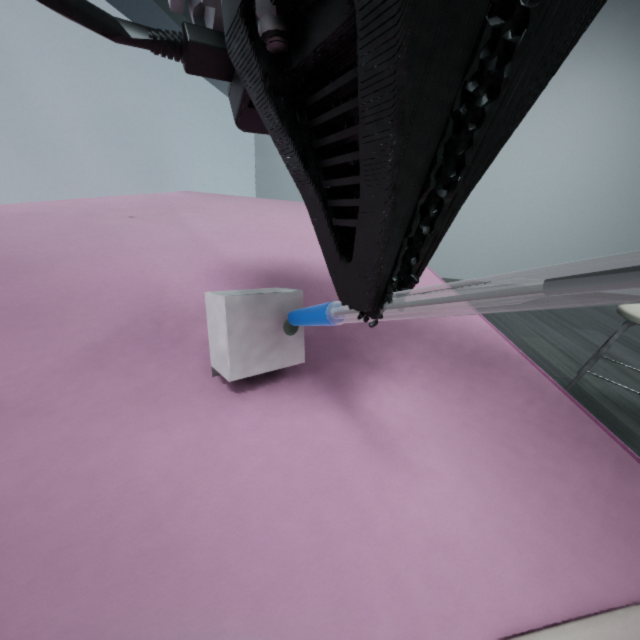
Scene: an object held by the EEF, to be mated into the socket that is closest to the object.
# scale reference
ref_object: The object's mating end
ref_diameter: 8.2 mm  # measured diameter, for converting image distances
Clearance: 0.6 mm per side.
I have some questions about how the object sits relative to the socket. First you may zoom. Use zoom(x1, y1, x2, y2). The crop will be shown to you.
zoom(250, 260, 350, 360)
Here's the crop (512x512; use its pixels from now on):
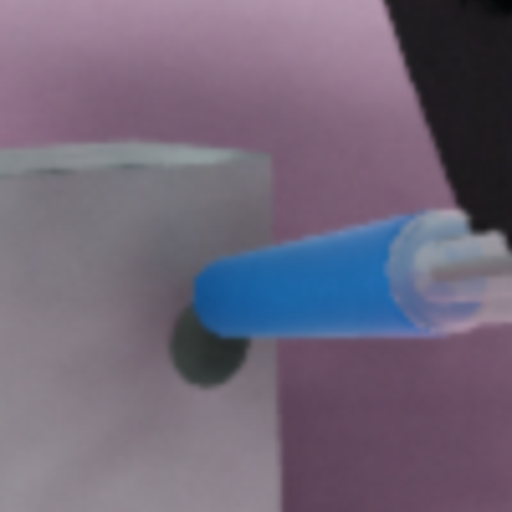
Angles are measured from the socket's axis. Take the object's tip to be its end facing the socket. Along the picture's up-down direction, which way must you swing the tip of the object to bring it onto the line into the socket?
Upward
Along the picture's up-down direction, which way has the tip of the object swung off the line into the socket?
Downward
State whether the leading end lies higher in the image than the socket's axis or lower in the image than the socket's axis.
higher
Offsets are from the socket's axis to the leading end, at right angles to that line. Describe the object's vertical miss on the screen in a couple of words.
Too far up
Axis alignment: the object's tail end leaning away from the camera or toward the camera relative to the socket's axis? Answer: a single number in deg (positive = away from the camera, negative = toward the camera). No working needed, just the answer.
-12
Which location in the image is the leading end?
(227, 297)
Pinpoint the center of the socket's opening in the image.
(210, 341)
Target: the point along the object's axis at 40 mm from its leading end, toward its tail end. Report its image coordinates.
(431, 273)
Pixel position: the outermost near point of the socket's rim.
(171, 331)
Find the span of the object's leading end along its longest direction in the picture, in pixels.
79 px
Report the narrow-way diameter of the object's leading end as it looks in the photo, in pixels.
73 px
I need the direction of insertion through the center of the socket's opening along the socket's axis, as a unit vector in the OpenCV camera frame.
[-0.60, -0.14, 0.78]
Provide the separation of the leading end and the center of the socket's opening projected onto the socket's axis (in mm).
2.4 mm
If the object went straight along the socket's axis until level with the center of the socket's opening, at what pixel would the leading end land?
(214, 294)
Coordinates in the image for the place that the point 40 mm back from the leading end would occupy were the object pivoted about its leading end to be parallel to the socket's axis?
(504, 367)
